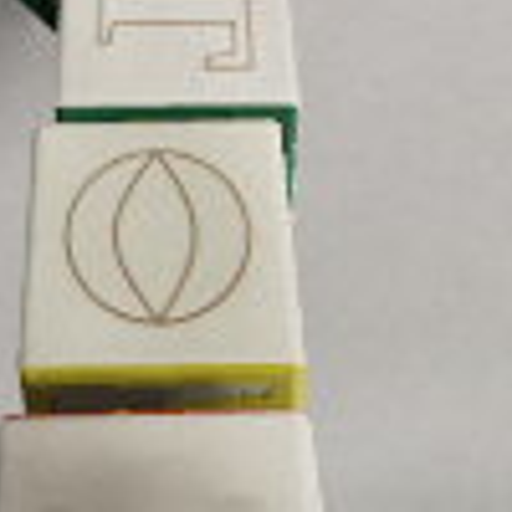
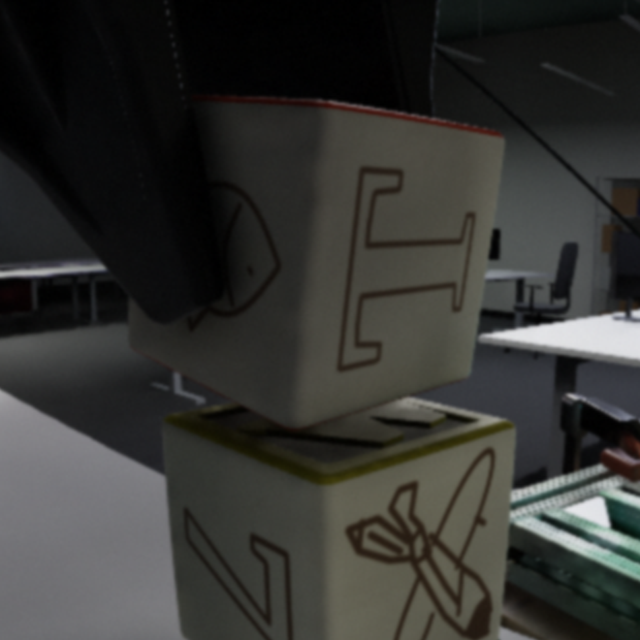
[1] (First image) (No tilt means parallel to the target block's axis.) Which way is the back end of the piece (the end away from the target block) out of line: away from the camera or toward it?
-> Away from the camera
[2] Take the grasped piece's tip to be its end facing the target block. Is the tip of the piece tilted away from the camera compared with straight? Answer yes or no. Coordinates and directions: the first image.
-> no
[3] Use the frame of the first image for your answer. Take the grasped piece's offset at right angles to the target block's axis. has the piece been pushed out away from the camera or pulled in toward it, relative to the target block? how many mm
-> pulled in toward the camera, 7.4 mm
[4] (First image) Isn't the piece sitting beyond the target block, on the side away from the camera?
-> No
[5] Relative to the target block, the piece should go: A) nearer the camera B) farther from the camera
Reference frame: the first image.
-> B
